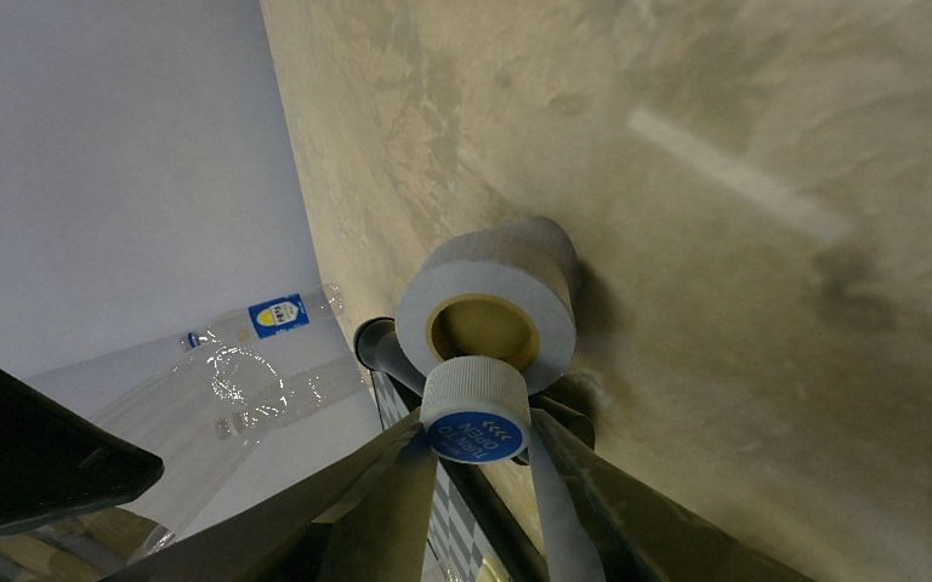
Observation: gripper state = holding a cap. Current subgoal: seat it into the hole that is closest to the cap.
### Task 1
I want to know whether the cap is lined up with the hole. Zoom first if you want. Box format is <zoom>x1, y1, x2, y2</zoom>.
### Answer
<zoom>390, 220, 640, 470</zoom>
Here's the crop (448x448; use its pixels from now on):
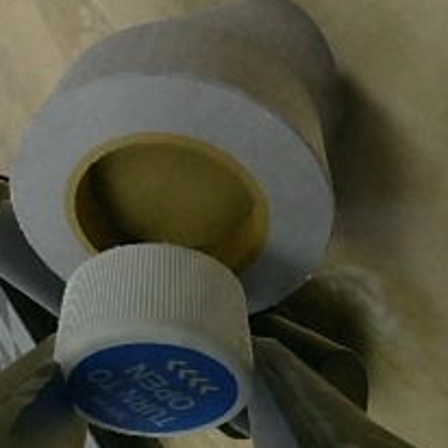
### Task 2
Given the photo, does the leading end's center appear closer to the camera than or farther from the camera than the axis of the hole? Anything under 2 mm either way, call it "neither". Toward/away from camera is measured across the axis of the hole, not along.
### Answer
Farther
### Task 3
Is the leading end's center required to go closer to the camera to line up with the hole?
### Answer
Yes
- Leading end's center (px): (154, 302)
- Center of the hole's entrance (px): (163, 218)
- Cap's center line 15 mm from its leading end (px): (152, 390)
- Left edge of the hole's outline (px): (74, 199)
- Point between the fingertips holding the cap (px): (156, 326)
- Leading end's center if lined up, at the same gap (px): (156, 253)
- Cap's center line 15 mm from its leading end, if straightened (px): (138, 385)
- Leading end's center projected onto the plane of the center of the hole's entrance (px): (161, 266)
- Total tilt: 8°
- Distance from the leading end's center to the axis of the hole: 11.7 mm
